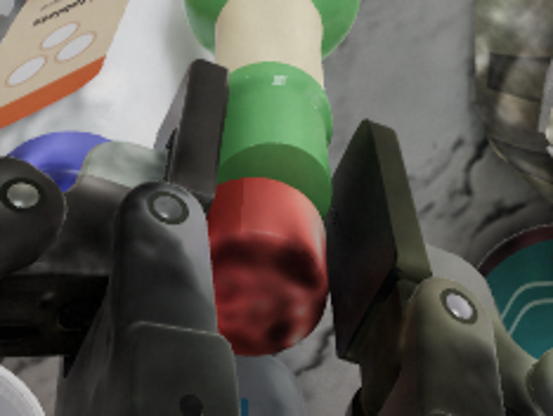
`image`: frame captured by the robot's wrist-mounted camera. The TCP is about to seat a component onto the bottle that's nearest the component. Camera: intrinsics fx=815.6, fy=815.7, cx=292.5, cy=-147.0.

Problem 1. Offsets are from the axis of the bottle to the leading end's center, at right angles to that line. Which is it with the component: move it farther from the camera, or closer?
Move it closer to the camera, 7.3 mm.
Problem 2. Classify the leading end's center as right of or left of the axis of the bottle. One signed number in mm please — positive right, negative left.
-3.1
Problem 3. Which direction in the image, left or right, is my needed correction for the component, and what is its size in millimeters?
Right, 3.1 mm
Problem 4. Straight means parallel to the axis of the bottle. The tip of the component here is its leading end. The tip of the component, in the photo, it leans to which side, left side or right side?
right
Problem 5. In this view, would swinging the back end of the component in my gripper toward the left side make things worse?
Yes
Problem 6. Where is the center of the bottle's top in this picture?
(270, 196)
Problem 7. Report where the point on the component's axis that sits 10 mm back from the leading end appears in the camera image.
(250, 283)
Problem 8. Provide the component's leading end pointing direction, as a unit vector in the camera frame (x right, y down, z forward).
[0.01, -0.27, 0.96]
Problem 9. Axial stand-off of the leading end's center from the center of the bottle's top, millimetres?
1.1 mm
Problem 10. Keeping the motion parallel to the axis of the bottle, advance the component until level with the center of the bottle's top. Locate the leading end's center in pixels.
(254, 232)
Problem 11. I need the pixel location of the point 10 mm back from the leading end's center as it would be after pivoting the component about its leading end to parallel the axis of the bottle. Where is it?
(255, 283)
